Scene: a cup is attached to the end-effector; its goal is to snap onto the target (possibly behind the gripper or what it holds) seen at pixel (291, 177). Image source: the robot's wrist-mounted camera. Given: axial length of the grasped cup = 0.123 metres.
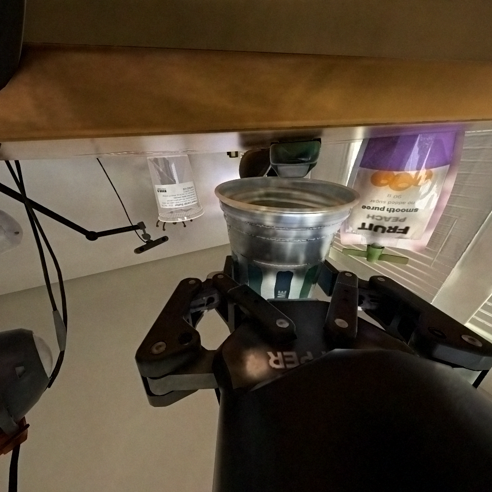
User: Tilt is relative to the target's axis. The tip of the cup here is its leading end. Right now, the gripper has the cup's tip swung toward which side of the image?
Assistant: Right
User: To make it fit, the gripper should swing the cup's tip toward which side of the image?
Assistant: Left
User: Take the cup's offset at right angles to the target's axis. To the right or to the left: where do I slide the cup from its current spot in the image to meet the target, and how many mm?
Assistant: To the right, 5 mm
